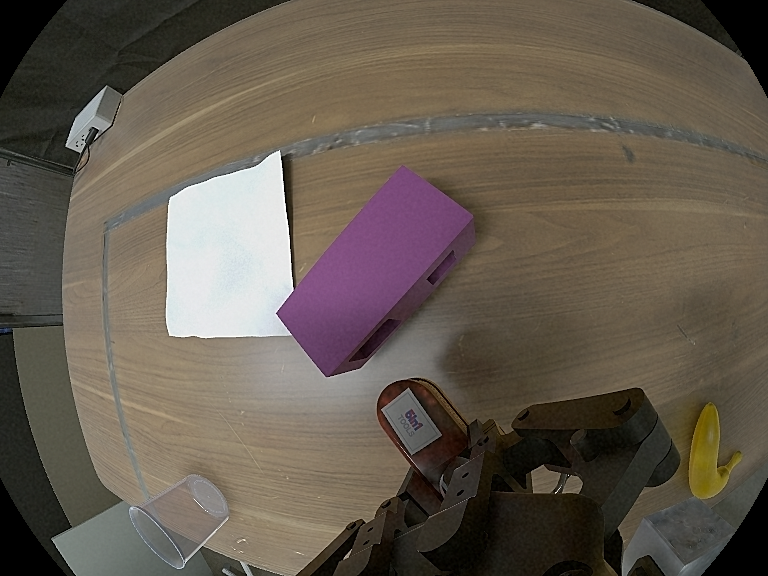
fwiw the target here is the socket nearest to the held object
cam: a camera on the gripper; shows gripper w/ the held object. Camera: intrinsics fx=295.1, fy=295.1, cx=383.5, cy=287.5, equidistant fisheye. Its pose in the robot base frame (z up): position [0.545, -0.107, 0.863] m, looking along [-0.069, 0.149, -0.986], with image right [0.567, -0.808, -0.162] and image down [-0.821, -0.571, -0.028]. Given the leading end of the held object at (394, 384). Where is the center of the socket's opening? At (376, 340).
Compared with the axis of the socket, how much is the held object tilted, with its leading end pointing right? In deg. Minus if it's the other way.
5
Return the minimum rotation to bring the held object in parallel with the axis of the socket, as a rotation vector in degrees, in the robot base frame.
[5, 0, 4]
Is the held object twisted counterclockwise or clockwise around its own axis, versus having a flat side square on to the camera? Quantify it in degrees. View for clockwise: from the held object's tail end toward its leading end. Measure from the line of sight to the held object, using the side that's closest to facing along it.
counterclockwise, 18°
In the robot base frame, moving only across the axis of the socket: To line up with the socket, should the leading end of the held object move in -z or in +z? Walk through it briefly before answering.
Move right ≈ 9.7 mm, along [0.95, -0.19, -0.26]
Move away from the camera ≈ 10.6 mm, along [-0.29, -0.15, -0.94]
z: 9.7 × -0.26 + 10.6 × -0.94 = -12.5 mm
=> -z
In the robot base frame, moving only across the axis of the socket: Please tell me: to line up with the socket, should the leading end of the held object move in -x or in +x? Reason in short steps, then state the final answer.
Move right ≈ 9.7 mm, along [0.95, -0.19, -0.26]
Move away from the camera ≈ 10.6 mm, along [-0.29, -0.15, -0.94]
x: 9.7 × 0.95 + 10.6 × -0.29 = 6.1 mm
=> +x
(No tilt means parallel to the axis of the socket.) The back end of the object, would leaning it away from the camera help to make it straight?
Yes
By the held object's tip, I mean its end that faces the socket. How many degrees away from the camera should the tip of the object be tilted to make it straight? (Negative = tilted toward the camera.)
-4°
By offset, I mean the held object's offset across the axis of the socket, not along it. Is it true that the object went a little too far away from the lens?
No
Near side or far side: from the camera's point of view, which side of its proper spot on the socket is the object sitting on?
Near side
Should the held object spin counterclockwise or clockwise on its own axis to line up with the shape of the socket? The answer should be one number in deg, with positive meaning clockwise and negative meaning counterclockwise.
-2
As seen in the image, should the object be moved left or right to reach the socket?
Right
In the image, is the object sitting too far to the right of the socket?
No
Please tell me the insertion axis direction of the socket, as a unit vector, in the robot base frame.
[0.14, 0.97, -0.20]
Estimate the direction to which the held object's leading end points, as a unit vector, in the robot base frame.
[0.20, 0.94, -0.29]
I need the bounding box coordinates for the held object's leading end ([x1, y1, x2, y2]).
[375, 375, 410, 394]
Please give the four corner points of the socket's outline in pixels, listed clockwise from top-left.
(387, 318), (402, 320), (367, 358), (346, 362)
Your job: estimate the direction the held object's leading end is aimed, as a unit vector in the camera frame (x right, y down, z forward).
[-0.60, -0.69, 0.41]
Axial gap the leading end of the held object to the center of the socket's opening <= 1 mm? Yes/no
no
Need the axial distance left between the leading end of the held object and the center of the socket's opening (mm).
27.3 mm
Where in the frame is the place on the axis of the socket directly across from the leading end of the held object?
(408, 373)
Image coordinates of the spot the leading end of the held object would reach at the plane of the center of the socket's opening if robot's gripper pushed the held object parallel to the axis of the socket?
(361, 348)
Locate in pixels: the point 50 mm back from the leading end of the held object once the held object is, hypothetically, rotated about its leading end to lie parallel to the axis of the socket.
(458, 448)
